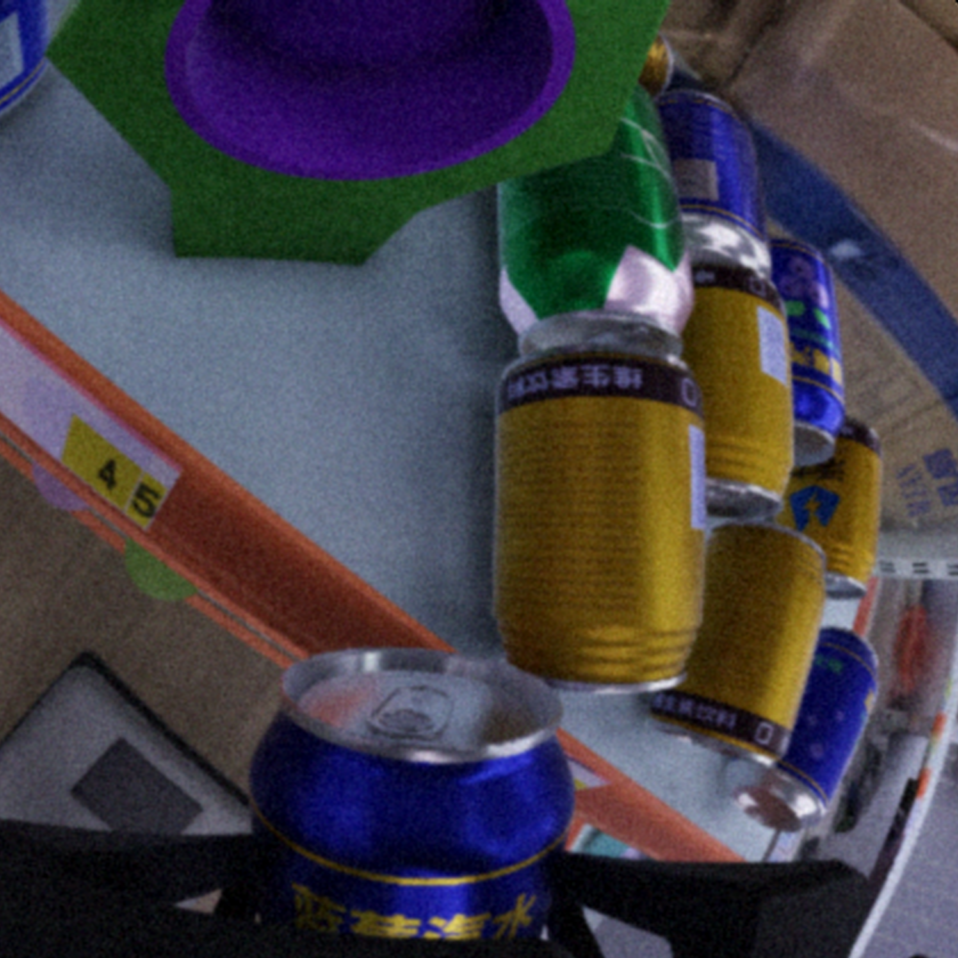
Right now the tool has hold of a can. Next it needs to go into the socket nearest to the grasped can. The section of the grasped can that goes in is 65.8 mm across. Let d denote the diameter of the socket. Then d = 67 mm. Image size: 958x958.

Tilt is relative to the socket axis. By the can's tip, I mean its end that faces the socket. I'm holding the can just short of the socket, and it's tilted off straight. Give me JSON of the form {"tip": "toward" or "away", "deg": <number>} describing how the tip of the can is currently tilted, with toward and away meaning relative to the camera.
{"tip": "toward", "deg": 3}
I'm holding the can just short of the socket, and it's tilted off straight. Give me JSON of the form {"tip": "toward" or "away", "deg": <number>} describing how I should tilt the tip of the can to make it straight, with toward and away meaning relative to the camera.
{"tip": "away", "deg": 3}
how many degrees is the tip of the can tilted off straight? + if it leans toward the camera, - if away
+3°
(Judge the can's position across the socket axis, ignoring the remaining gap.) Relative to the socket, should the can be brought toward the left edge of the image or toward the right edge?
It should be brought toward the left edge.
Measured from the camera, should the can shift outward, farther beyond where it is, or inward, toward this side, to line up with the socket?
Inward
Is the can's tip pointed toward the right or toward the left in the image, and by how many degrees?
Toward the right, 10°
